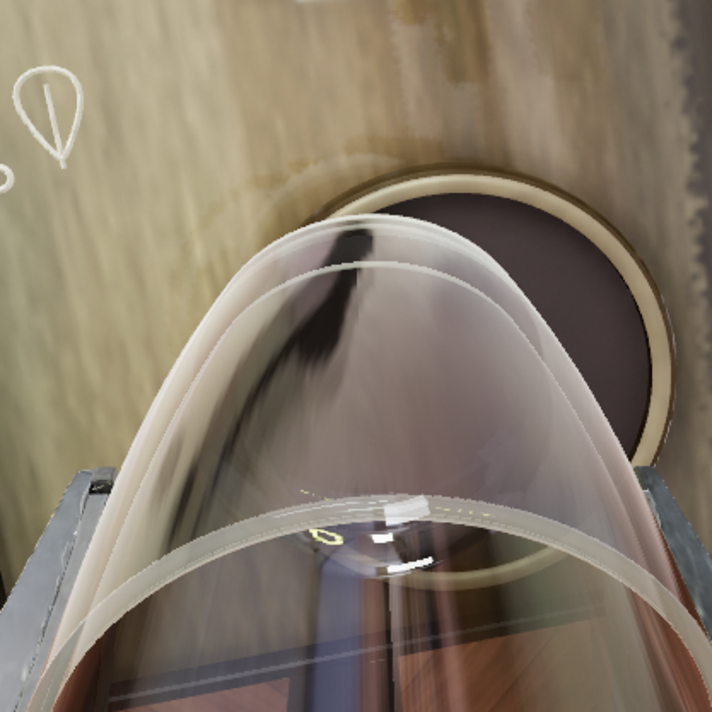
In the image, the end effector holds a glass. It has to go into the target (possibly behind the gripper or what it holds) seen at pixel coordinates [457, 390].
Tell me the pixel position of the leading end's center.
(371, 366)

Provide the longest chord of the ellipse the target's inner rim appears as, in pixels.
406

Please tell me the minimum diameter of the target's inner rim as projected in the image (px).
382

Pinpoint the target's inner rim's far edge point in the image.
(490, 573)

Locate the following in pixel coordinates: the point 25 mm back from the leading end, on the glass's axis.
(374, 451)

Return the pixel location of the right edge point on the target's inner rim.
(655, 351)

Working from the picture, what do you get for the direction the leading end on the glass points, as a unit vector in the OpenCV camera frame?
[-0.06, -0.32, 0.95]

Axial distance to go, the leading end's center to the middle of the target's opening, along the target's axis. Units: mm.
15 mm

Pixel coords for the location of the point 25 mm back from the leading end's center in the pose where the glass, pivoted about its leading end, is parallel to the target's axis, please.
(374, 427)

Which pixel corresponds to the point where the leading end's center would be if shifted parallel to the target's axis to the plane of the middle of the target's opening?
(369, 339)

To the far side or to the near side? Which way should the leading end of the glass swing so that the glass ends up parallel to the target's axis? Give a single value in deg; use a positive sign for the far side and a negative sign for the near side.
+10

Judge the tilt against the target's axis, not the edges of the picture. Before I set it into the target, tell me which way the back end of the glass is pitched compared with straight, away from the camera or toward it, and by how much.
Away from the camera by 10°

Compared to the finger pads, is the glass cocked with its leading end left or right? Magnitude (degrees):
1° right

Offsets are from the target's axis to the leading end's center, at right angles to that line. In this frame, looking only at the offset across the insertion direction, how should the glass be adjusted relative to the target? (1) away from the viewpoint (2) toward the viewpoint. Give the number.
1

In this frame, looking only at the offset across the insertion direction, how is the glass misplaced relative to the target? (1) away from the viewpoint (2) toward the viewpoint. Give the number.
2
